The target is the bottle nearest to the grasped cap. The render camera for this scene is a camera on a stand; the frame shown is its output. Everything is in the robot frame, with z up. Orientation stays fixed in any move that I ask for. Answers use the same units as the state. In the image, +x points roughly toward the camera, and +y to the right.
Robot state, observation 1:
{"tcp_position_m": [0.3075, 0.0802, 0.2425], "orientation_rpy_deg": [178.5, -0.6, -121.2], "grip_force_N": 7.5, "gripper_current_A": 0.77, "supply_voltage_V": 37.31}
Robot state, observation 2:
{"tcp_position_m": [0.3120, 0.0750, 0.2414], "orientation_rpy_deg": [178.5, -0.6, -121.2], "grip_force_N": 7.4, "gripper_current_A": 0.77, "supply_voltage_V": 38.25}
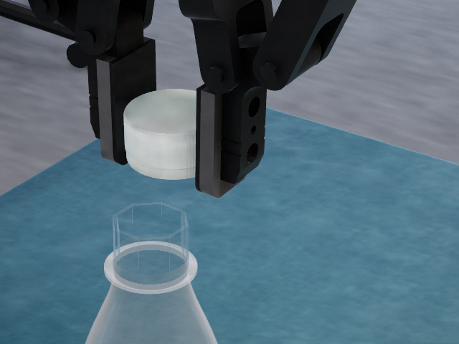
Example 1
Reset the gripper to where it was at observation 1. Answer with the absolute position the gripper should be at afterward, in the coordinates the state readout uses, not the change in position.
[0.3075, 0.0802, 0.2425]

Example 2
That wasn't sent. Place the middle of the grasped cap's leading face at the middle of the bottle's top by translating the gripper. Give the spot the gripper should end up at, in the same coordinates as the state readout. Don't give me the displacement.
[0.3126, 0.0672, 0.2174]

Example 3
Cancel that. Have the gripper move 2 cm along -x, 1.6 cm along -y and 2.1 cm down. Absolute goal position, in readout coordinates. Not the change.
[0.2920, 0.0590, 0.2204]
